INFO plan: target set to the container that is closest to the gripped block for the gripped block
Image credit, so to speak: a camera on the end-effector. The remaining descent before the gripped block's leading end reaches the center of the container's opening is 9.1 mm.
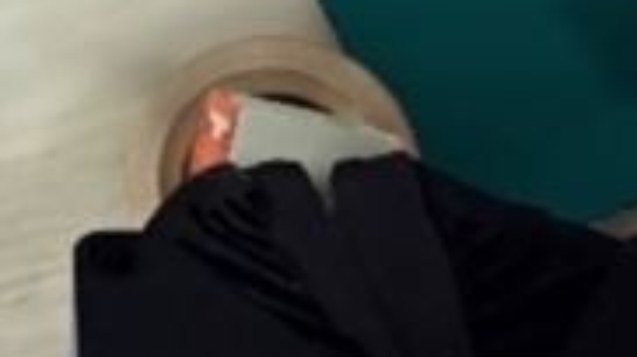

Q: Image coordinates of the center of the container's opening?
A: [269, 178]

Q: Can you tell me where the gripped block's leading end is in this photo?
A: [268, 177]

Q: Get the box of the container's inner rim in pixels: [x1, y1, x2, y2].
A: [159, 68, 384, 289]

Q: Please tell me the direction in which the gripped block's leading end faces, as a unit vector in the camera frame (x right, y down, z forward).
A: [-0.01, -0.09, 1.00]

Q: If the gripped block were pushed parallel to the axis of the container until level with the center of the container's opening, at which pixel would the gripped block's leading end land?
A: [269, 178]

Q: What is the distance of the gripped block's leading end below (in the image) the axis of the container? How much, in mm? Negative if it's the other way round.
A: 0.0
